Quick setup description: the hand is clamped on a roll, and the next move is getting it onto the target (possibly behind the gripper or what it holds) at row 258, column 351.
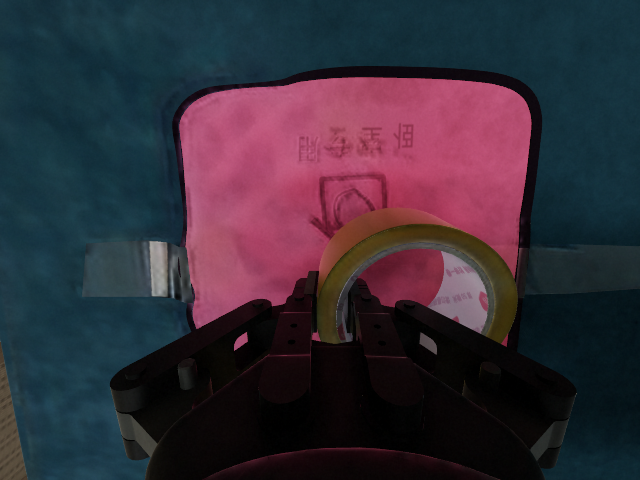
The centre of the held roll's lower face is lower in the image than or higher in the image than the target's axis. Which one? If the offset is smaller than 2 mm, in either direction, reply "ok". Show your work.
Leading end at (391, 275), target at (351, 258)
Gap along the axis ≈ 36.7 mm
Pushed straight on, it lands at (379, 263)
Its miss has a component of 4.9 px toward the bottom of the picture
Scale that way ≈ 1.14 px/mm
Offset = 4.9 / 1.14 = 4.3 mm
Answer: lower
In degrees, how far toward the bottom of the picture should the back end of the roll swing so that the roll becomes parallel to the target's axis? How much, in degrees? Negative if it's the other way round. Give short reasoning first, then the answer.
Leading end at (391, 275)
30 mm back along its center line: (404, 297)
If it were straight, that would be at (405, 289)
The difference has a component of 7.9 px toward the bottom of the picture
At about 1.63 px/mm, that's 7.9 / 1.63 = 4.8 mm
Its back end leans asin(4.8 / 30) = 9° that way, so its leading end points toward the top of the picture
Answer: -9
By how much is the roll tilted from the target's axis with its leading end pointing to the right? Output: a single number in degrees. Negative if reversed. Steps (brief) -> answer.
Leading end at (391, 275)
30 mm back along its center line: (404, 297)
If it were straight, that would be at (405, 289)
The difference has a component of 0.5 px to the left
At about 1.7 px/mm, that's 0.5 / 1.7 = 0.3 mm
Its back end leans asin(0.3 / 30) = 1° that way, so its leading end points to the right
Answer: 1
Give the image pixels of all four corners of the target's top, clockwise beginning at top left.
(172, 77), (538, 73), (502, 410), (199, 408)
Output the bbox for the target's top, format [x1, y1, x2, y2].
[172, 73, 538, 410]
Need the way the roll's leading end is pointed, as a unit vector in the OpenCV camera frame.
[0.02, -0.29, 0.96]
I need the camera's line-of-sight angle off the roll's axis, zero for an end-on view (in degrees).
29°
